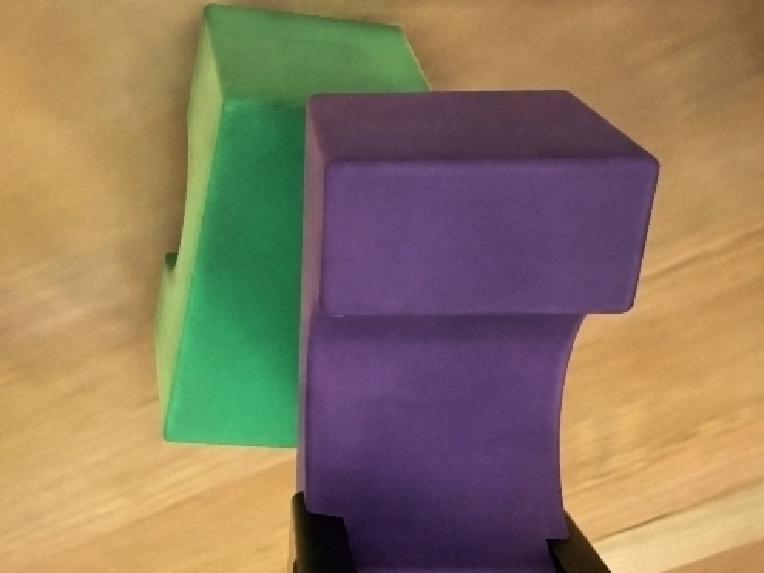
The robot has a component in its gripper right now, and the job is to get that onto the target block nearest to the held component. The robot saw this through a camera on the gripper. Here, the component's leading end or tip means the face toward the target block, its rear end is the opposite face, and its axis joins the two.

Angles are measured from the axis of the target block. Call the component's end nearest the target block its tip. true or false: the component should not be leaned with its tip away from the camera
true

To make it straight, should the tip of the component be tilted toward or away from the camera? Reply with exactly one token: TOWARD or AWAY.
TOWARD

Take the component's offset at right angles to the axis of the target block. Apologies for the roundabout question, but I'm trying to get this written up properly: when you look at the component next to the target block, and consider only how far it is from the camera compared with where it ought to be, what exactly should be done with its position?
Move it farther from the camera

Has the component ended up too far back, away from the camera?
No

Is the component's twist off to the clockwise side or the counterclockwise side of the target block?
counterclockwise

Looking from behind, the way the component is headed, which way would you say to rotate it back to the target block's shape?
Clockwise.

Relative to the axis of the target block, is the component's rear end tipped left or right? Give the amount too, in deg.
1 deg left

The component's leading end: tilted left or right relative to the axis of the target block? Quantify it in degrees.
1 deg right

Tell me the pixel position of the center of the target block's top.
(290, 304)

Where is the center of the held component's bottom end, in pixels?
(417, 331)

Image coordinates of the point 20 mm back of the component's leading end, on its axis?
(437, 387)

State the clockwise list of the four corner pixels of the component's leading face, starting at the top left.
(305, 91), (570, 87), (507, 527), (294, 527)

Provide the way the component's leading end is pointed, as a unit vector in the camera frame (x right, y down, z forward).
[0.03, -0.49, 0.87]

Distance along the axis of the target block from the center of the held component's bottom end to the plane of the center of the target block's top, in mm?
20.5 mm
